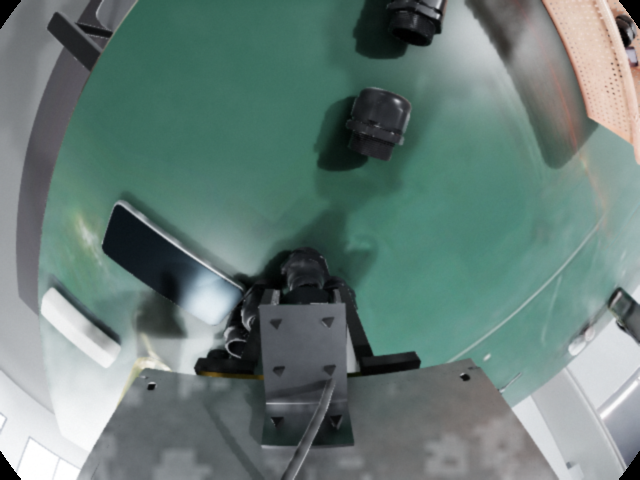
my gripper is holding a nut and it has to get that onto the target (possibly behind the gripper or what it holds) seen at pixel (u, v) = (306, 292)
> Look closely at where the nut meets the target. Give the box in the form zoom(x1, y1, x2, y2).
zoom(250, 250, 350, 350)
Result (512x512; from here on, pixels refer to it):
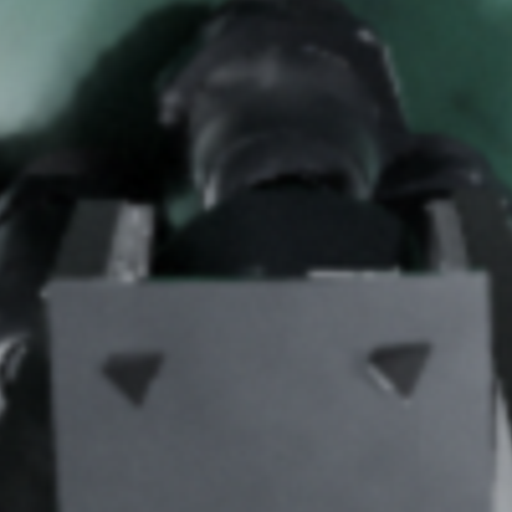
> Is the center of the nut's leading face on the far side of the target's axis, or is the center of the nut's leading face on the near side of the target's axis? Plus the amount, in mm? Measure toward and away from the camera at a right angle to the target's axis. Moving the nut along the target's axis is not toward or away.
5 mm to the near side
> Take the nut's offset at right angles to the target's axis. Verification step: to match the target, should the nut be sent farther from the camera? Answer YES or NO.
YES
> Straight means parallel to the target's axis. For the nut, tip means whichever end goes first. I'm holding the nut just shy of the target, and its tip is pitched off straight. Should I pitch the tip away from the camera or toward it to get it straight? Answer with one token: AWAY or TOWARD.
AWAY
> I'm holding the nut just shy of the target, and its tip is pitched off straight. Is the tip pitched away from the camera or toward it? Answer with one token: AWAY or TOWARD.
TOWARD
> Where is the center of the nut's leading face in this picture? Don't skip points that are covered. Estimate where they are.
[289, 278]
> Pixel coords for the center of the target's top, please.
[287, 217]
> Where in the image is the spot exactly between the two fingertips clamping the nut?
[291, 289]
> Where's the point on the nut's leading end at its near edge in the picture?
[285, 183]
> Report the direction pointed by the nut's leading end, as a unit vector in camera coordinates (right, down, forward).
[-0.07, -0.57, 0.82]
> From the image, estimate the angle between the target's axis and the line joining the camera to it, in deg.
40
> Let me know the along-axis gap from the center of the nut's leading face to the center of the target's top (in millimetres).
20
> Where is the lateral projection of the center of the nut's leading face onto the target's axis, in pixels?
[290, 305]
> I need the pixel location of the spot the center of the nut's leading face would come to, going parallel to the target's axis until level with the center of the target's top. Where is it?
[286, 190]
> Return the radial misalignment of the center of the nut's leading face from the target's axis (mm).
5
